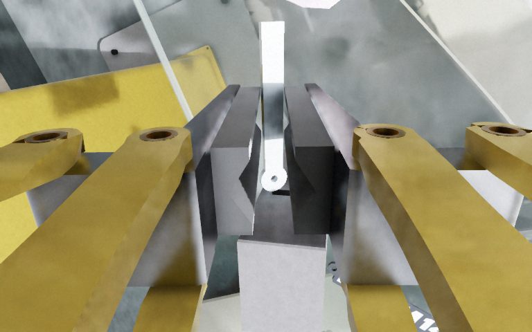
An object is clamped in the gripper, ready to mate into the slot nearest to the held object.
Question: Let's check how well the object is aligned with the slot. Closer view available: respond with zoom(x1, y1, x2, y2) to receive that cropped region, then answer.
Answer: zoom(240, 120, 360, 240)
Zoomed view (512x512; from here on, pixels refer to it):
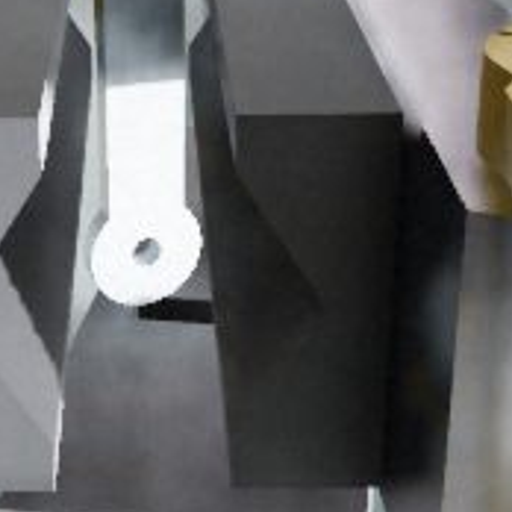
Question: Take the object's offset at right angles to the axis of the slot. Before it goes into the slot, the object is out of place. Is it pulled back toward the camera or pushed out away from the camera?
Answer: Pushed out
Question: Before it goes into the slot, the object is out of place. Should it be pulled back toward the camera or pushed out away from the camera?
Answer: Pulled back
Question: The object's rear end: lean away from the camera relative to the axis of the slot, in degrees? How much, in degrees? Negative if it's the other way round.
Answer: -4.3
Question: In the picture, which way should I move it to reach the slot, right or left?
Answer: right
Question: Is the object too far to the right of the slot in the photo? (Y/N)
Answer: N
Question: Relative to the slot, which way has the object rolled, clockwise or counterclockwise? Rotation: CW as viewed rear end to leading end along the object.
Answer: counterclockwise
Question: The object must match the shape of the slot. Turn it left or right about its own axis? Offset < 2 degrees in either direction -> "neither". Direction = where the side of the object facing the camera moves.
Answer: left
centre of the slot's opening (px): (204, 311)
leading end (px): (142, 297)
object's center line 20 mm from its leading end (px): (140, 114)
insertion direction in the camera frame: [0.02, 0.93, 0.37]
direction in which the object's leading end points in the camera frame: [0.02, 0.90, 0.44]
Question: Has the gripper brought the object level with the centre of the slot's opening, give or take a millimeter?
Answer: yes
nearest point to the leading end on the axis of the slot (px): (204, 310)
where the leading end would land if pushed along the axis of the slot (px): (142, 299)
